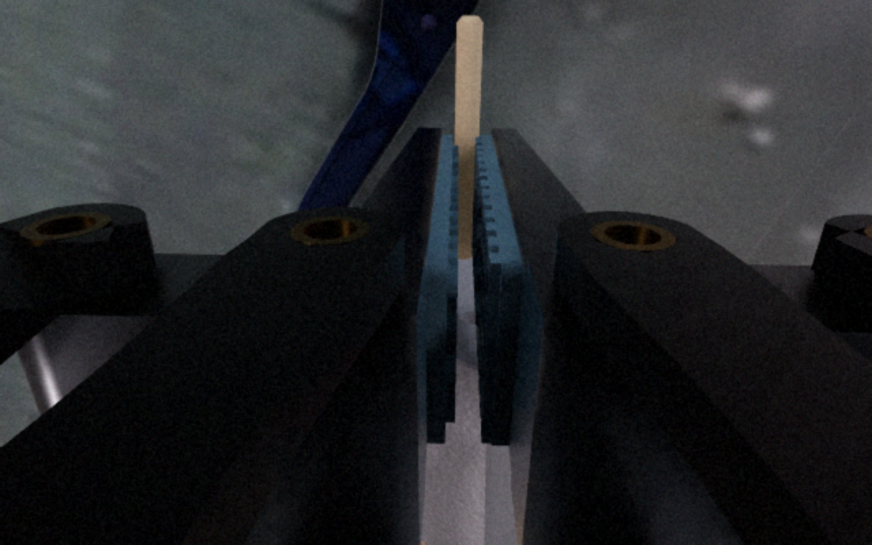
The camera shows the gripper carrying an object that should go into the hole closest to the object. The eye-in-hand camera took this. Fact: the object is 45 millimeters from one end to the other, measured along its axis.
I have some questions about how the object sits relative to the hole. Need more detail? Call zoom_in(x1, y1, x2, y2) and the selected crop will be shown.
zoom_in(350, 50, 640, 340)
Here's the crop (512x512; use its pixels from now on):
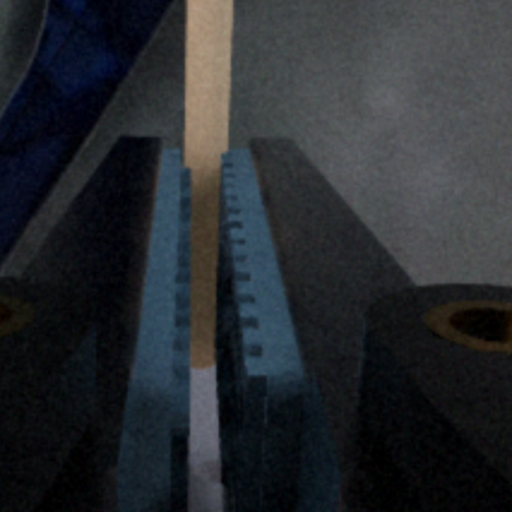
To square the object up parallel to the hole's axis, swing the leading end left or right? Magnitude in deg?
1° right
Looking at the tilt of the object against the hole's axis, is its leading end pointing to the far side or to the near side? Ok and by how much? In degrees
5° to the far side
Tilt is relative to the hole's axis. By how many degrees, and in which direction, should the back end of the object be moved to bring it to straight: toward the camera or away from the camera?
5°, away from the camera
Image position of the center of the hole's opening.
[223, 471]
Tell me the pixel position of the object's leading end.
[200, 364]
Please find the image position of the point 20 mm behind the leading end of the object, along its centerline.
[204, 193]
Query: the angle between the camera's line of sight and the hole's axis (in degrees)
64
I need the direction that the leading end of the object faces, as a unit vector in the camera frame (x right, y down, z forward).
[0.00, 0.90, 0.44]
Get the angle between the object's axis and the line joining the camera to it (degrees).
65
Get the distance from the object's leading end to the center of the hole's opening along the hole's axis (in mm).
13.6
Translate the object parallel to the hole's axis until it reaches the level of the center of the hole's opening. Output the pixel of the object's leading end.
[200, 471]
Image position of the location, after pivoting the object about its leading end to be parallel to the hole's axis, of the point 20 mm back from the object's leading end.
[200, 190]
